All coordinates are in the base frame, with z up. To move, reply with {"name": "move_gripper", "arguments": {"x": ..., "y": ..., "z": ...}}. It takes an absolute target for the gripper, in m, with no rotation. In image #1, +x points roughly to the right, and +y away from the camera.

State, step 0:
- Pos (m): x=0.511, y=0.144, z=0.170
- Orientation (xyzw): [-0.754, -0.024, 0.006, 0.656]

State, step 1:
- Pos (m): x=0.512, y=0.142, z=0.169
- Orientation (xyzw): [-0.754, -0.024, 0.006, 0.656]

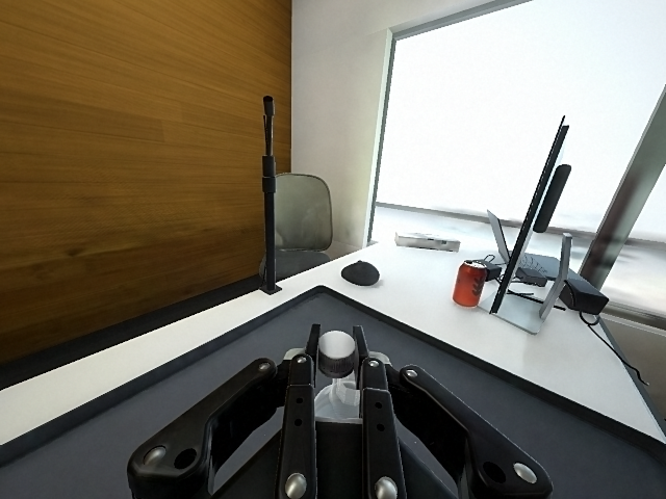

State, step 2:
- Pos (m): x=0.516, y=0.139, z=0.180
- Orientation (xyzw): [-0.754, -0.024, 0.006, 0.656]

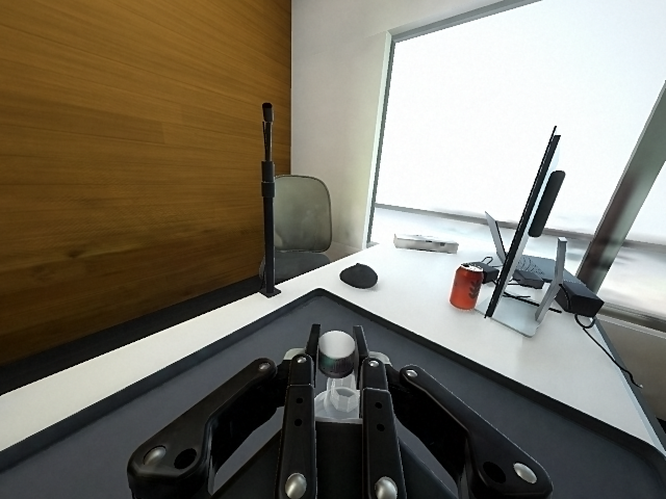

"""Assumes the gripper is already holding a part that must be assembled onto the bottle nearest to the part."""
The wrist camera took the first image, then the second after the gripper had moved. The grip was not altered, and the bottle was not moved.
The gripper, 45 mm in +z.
{"name": "move_gripper", "arguments": {"x": 0.516, "y": 0.139, "z": 0.225}}
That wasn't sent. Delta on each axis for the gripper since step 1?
x=0.004, y=-0.003, z=0.011
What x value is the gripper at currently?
0.516 m
